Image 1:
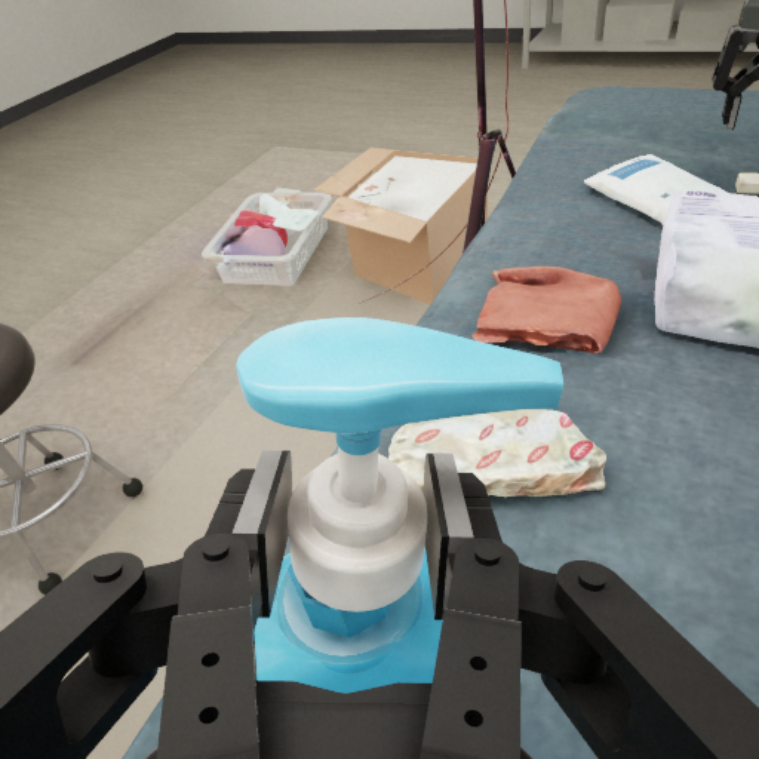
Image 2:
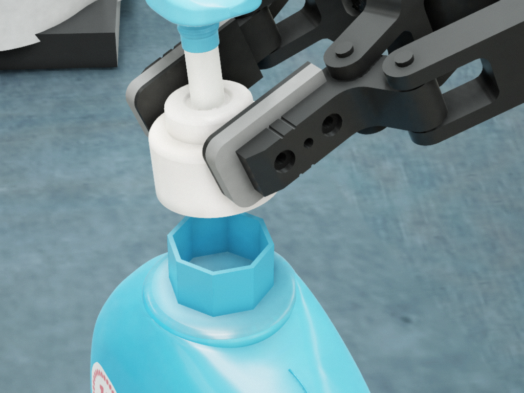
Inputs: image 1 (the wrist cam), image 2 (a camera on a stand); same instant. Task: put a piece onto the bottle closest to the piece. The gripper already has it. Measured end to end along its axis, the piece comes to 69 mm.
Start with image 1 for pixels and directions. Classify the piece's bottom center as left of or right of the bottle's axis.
right
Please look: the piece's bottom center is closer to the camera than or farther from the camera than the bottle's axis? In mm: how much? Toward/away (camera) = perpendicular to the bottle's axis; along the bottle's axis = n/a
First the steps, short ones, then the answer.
Image 1: bottom at (357, 549), bottle at (338, 562)
Image 2: bottom at (219, 183), bottle at (220, 239)
Let g be the gap along the axis, d the offset away from image 1's camera, and s the offset to the right in image 1
s ≈ 5.9 mm
In image 1 it looks 1.5 mm out along the axis: 0.54 g + 0.84 d - 0.02 s = 1.5
In image 2 it looks 15.7 mm out along the axis: 0.76 g - 0.48 d + 0.43 s = 15.7
Solving: g = 13.2 mm, d = -6.5 mm
=> closer, 6.5 mm
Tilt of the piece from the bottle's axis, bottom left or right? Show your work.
Bottom at (357, 549)
50 mm back along its center line: (358, 416)
If it were straight, that would be at (322, 421)
The difference has a component of 35.8 px right
At about 4.69 px/mm, that's 35.8 / 4.69 = 7.6 mm
Its tail end leans asin(7.6 / 50) = 9° that way, so its bottom points left
=> left
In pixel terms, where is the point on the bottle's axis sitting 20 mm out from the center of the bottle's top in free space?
(326, 522)
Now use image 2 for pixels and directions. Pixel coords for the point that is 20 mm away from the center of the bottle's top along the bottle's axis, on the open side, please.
(219, 183)
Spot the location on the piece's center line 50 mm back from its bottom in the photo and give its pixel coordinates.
(197, 20)
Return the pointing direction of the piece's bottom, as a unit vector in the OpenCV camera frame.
[0.10, 0.84, 0.53]
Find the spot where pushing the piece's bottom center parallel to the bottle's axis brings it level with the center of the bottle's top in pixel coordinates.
(219, 219)
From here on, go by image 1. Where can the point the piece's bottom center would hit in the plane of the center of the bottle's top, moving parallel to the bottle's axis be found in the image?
(364, 574)
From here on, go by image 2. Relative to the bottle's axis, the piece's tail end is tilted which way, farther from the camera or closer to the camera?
farther
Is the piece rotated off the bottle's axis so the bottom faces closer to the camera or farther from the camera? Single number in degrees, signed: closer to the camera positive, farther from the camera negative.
7
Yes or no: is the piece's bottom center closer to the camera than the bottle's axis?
no
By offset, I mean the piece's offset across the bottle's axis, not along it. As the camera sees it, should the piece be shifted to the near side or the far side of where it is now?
the near side
